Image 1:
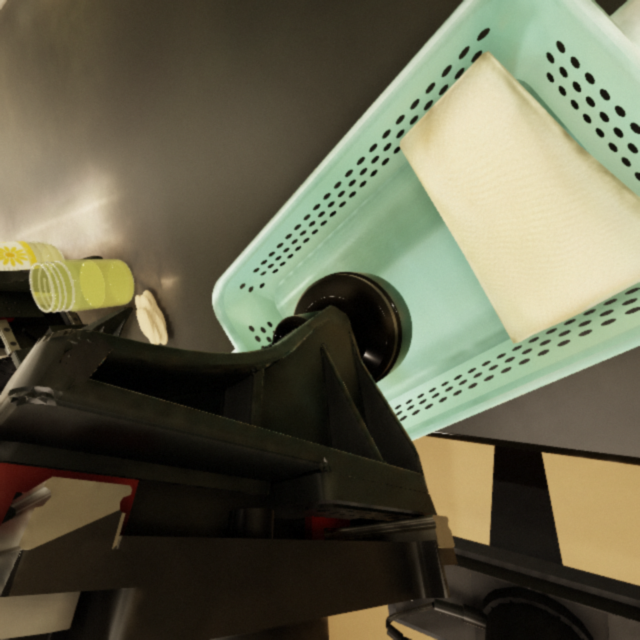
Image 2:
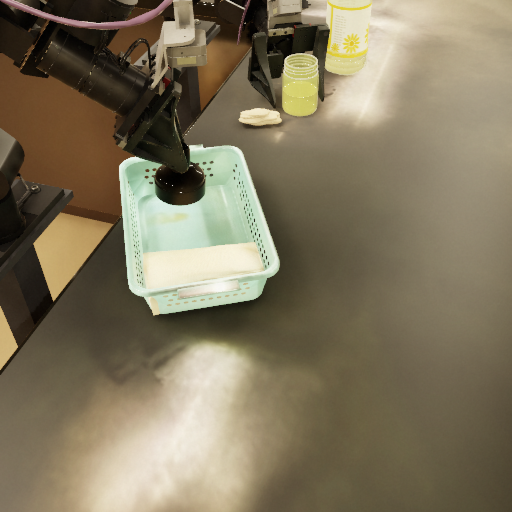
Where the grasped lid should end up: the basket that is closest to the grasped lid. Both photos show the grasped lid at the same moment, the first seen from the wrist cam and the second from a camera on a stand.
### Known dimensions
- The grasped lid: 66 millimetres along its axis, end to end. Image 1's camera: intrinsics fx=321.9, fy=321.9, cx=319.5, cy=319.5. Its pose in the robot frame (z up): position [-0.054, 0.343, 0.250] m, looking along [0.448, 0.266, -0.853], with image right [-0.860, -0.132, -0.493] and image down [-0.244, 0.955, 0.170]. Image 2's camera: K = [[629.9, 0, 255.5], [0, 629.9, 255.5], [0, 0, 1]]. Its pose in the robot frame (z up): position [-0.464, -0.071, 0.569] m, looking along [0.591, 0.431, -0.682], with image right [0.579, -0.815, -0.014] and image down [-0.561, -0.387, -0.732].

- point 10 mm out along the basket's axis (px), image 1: [383, 286]
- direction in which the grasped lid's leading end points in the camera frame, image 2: [-0.06, 0.73, 0.68]
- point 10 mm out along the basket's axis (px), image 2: [191, 202]
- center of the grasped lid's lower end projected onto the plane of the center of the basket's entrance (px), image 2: [181, 197]
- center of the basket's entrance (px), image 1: [388, 285]
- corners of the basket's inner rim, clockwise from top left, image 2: [121, 159], [237, 145], [278, 269], [133, 291]
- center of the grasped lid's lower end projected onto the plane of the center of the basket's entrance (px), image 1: [365, 323]
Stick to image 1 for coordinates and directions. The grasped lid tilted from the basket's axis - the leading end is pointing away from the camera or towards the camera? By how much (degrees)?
towards, 1°
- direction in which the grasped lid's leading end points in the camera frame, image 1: [0.52, -0.10, 0.85]
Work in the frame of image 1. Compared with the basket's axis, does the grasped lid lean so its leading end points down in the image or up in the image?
down
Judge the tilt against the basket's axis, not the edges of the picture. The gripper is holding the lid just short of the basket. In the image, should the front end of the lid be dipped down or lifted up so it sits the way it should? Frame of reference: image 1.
up
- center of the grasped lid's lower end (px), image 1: [358, 327]
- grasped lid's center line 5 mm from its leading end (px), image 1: [354, 328]
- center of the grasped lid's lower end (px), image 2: [180, 190]
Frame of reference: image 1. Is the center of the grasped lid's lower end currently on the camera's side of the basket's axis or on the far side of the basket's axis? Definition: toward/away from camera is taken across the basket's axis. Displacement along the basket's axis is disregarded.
far side
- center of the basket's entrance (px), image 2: [192, 208]
